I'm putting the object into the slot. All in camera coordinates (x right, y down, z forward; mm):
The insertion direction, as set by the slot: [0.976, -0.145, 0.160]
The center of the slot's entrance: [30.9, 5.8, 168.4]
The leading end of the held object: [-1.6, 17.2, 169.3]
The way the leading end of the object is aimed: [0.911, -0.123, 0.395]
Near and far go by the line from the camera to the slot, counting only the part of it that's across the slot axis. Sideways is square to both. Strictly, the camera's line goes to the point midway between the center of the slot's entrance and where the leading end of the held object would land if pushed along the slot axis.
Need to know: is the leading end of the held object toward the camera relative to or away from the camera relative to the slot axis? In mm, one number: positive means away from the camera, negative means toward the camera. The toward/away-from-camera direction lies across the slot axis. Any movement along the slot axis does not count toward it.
7
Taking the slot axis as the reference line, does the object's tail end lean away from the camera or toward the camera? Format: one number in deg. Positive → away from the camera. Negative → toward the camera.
-14.0
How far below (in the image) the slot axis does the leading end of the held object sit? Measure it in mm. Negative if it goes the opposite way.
6
